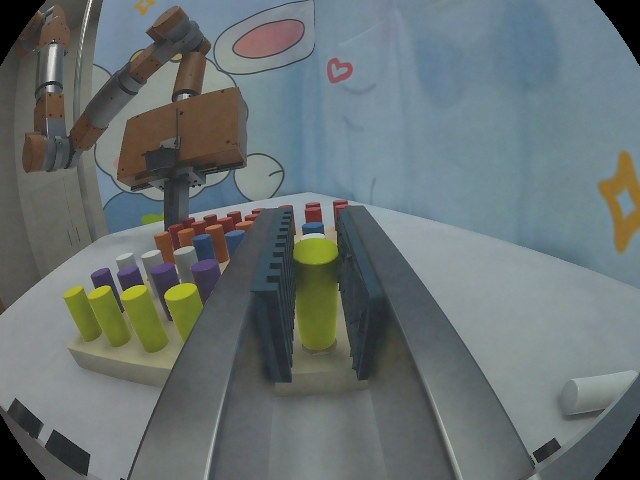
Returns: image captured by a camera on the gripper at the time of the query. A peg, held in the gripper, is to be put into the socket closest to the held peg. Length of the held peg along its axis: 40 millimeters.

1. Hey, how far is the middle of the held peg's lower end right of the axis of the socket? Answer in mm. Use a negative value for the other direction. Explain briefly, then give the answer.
Lower end at (317, 335), socket at (319, 343)
Gap along the axis ≈ 5.4 mm
Pushed straight in, it lands at (318, 345)
Its miss has a component of 1.0 px left
Scale that way ≈ 2.47 px/mm
Offset = 1.0 / 2.47 = 0.4 mm
=> -0.4

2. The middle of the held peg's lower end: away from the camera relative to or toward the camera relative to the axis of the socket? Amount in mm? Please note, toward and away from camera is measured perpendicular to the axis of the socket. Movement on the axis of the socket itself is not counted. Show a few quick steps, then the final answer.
Lower end at (317, 335), socket at (319, 343)
Gap along the axis ≈ 5.4 mm
Pushed straight in, it lands at (318, 345)
Its miss has a component of 2.4 px toward the camera
Scale that way ≈ 1.61 px/mm
Offset = 2.4 / 1.61 = 1.5 mm
=> Toward, 1.5 mm

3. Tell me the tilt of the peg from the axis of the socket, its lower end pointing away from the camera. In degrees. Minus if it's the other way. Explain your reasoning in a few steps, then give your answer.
If it were straight, the peg would be seen about 50° from end-on
It's seen about 38° from end-on
Its rear end leans 50 - 38 = 12° toward the camera, so its lower end points away from the camera
=> 12

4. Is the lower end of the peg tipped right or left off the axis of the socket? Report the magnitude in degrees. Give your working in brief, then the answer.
Lower end at (317, 335)
30 mm back along its center line: (315, 277)
If it were straight, that would be at (309, 267)
The difference has a component of 5.2 px right
At about 3.09 px/mm, that's 5.2 / 3.09 = 1.7 mm
Its rear end leans asin(1.7 / 30) = 3° that way, so its lower end points left
=> Left, 3°
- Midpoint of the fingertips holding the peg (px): (314, 244)
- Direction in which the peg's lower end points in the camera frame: [0.01, 0.86, 0.51]
